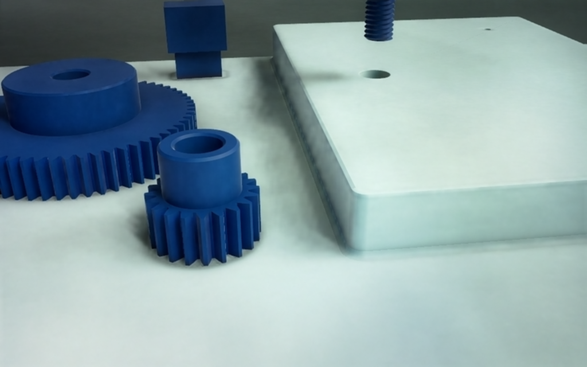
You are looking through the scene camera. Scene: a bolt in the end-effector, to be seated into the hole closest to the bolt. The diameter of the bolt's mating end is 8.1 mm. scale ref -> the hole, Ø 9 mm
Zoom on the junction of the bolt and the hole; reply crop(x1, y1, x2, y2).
crop(290, 0, 440, 150)
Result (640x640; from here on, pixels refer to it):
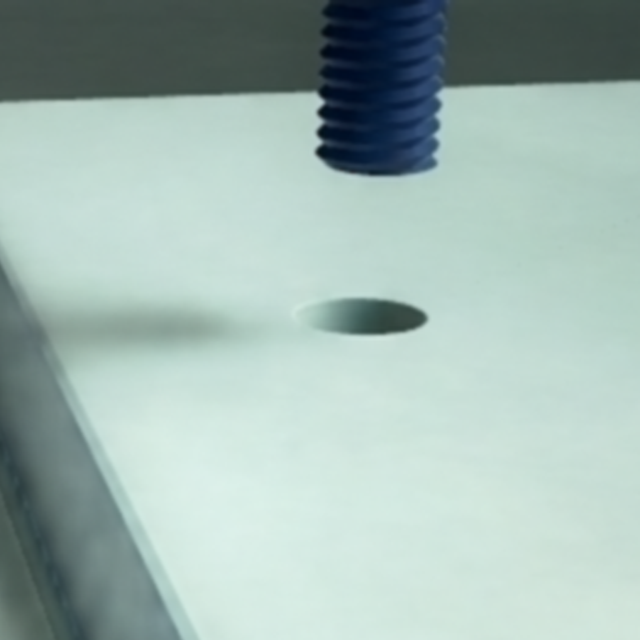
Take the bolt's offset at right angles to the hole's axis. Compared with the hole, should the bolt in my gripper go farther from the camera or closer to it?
It should go farther from the camera.
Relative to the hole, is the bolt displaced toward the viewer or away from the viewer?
Toward the viewer
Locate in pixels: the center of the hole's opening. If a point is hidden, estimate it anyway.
[360, 314]
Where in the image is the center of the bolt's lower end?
[376, 161]
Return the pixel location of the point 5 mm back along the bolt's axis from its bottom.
[380, 85]
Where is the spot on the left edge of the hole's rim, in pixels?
[295, 312]
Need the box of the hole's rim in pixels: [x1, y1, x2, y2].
[295, 296, 425, 333]
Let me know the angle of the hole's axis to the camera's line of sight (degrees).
74°
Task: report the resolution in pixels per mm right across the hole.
14.5
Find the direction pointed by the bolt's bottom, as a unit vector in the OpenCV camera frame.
[0.01, 0.89, 0.46]
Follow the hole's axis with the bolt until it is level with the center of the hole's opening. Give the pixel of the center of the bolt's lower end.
[366, 330]
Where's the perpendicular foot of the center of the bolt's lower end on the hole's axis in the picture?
[369, 148]
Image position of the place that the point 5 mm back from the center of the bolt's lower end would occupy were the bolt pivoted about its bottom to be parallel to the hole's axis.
[380, 85]
